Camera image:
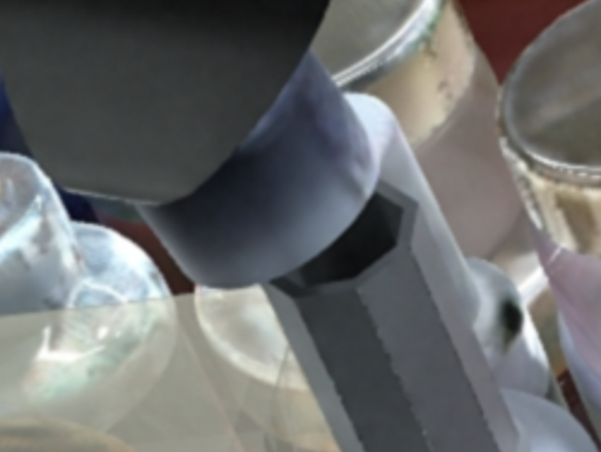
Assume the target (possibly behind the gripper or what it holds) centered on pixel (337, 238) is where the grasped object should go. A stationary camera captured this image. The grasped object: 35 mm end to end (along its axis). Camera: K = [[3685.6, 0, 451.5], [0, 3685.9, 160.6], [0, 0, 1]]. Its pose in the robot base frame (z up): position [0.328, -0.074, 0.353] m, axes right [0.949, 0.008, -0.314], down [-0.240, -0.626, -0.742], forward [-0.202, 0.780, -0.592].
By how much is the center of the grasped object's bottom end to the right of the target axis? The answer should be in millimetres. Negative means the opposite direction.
-3.6

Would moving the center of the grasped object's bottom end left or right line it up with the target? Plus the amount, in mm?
3.6 mm right

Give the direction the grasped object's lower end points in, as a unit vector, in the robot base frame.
[0.16, -0.01, -0.99]

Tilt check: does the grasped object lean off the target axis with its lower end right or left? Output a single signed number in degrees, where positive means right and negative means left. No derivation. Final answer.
9

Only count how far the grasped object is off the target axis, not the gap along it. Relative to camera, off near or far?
Near

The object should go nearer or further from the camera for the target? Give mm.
Further, 2.8 mm.

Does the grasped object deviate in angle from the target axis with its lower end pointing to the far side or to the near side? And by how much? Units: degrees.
3 deg to the near side

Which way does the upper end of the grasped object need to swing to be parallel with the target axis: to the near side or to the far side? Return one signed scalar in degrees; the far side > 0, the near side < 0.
-3

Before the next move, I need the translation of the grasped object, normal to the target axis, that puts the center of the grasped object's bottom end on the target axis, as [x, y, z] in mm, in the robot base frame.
[2.6, 3.7, 0.0]
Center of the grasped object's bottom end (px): [278, 204]
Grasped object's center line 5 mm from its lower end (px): [251, 166]
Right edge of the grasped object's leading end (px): [376, 143]
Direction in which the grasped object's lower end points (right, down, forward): [0.46, 0.70, 0.54]
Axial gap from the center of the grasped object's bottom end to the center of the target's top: 8.2 mm
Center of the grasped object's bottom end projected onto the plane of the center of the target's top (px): [309, 270]
